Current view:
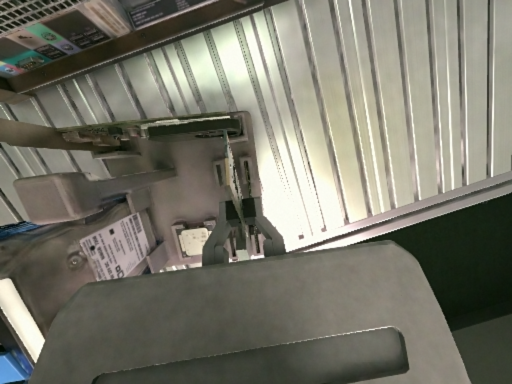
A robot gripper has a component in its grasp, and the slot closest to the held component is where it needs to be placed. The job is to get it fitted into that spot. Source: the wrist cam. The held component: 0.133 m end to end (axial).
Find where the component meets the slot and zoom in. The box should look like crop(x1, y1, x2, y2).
crop(190, 120, 340, 270)
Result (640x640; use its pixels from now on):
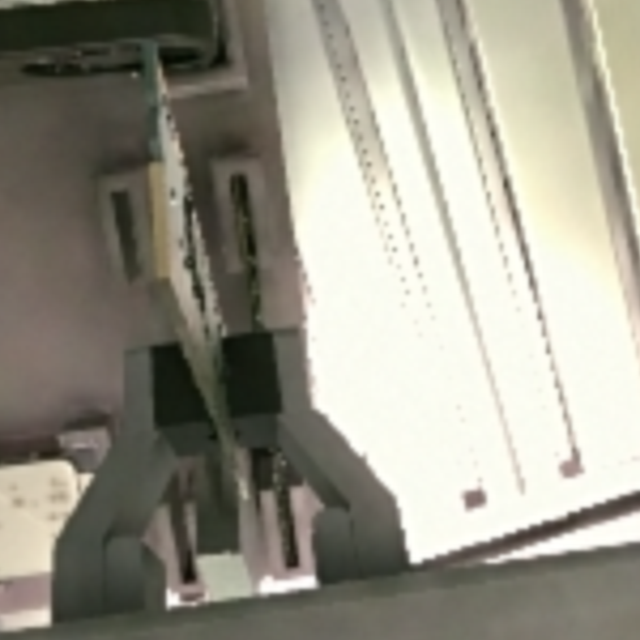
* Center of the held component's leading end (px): (240, 443)
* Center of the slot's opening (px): (213, 461)
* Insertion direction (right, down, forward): [0.09, 0.66, 0.74]
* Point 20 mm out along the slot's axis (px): (201, 423)
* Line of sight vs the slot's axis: 31 deg
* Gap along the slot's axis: 5.2 mm
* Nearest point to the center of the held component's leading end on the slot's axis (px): (210, 452)
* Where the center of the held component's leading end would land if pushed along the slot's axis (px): (243, 452)
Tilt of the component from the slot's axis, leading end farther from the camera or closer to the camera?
Farther
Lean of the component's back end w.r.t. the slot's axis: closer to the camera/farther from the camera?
Closer
